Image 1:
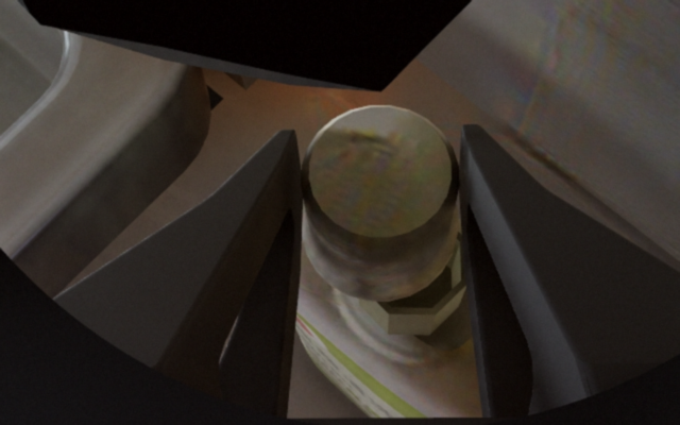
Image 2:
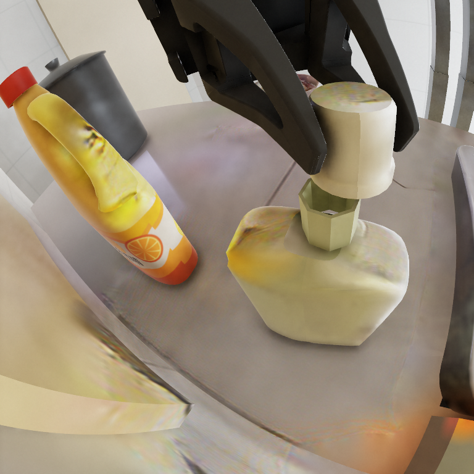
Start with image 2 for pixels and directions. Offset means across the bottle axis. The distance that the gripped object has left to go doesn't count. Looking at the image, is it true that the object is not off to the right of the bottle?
No
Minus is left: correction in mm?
-7.4 mm
